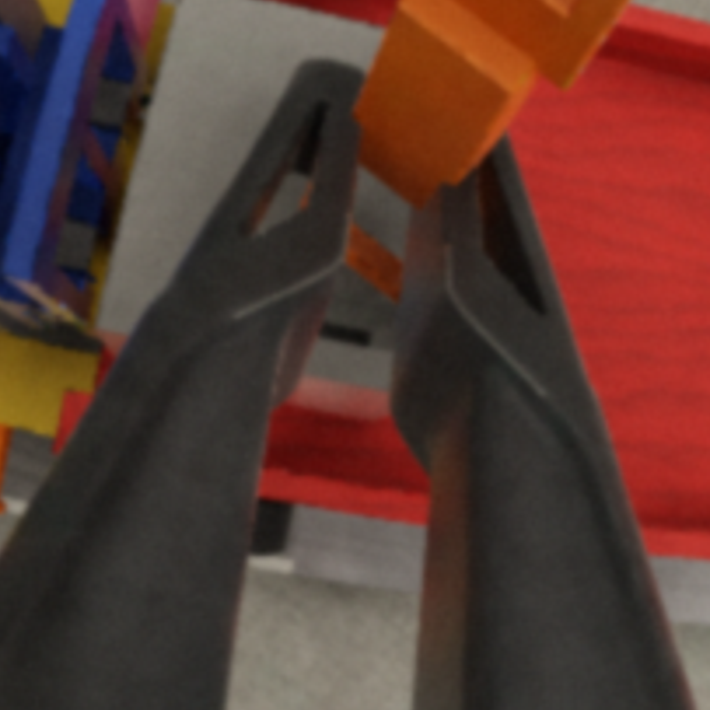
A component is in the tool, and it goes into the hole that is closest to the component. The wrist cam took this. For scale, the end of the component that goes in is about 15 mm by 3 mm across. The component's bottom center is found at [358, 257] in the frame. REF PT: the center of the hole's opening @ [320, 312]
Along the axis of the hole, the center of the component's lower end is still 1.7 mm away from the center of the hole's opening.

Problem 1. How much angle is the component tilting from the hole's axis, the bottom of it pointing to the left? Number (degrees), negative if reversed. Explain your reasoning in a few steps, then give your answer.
Bottom at [358, 257]
30 mm back along its center line: [428, 124]
If it were straight, that would be at [410, 187]
The difference has a component of 19.3 px to the right
At about 12.38 px/mm, that's 19.3 / 12.38 = 1.6 mm
Its top leans asin(1.6 / 30) = 3° that way, so its bottom points to the left
So: +3
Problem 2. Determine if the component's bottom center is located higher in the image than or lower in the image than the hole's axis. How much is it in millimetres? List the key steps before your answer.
Bottom at [358, 257], hole at [320, 312]
Gap along the axis ≈ 1.7 mm
Pushed straight in, it lands at [356, 260]
Its miss has a component of 53.4 px toward the top of the picture
Scale that way ≈ 9.42 px/mm
Offset = 53.4 / 9.42 = 5.7 mm
So: higher, 5.7 mm
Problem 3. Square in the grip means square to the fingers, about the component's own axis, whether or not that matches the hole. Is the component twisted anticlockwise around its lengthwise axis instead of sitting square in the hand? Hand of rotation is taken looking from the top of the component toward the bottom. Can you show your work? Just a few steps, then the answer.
Across its bottom, its midline runs from [302, 212] to [415, 302]
Square in the fingers, that would run from [288, 240] to [428, 273]
So it's rolled about 28° clockwise
So: no
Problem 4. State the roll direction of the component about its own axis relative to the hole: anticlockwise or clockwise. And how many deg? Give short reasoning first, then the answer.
Across its bottom, its midline runs from [302, 212] to [415, 302]
Matched to the hole, that would run from [287, 241] to [428, 272]
So it's rolled about 29° clockwise
So: clockwise, 29 degrees
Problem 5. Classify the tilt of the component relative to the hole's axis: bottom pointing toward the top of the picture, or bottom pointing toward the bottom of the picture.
down
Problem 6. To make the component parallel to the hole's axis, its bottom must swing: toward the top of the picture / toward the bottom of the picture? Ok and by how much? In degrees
up, 10 degrees
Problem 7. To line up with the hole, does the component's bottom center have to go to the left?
yes
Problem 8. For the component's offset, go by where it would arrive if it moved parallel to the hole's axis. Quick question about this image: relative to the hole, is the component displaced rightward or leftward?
It's displaced rightward.
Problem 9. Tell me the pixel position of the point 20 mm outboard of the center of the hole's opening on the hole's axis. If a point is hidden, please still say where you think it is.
[344, 281]
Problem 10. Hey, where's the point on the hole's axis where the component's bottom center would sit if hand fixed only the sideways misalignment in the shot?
[322, 310]
